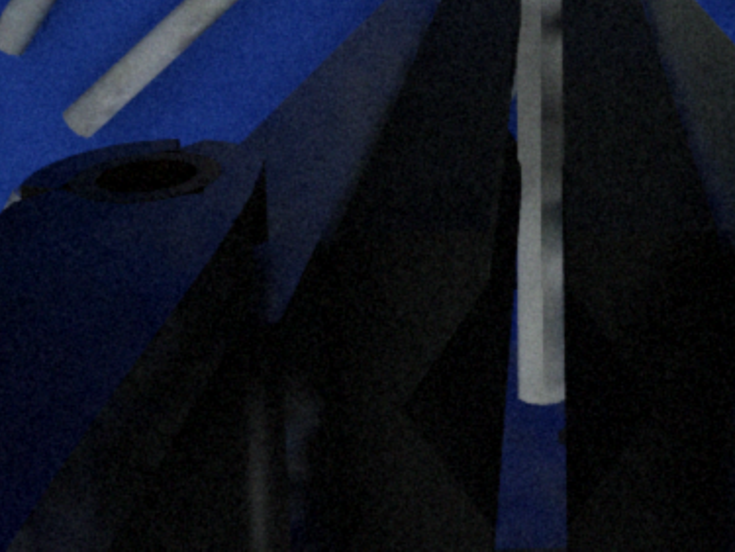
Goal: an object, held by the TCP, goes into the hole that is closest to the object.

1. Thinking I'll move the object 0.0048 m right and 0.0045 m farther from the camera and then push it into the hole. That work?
No. Swing the object's tail end 4 deg closer to the camera, pivoting on its leading end. Then make that move, and guide it straight in.
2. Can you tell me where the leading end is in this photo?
x=542, y=395
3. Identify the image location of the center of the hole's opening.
x=592, y=435
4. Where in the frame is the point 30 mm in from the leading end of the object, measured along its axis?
x=540, y=92
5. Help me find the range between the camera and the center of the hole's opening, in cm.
13.4 cm
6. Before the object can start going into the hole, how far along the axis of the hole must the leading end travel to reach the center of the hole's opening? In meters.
0.0064 m
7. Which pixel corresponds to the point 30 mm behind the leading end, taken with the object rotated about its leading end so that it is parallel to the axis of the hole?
x=532, y=95
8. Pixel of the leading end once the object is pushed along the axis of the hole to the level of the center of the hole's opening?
x=545, y=457
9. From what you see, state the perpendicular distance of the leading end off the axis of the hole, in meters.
0.0066 m
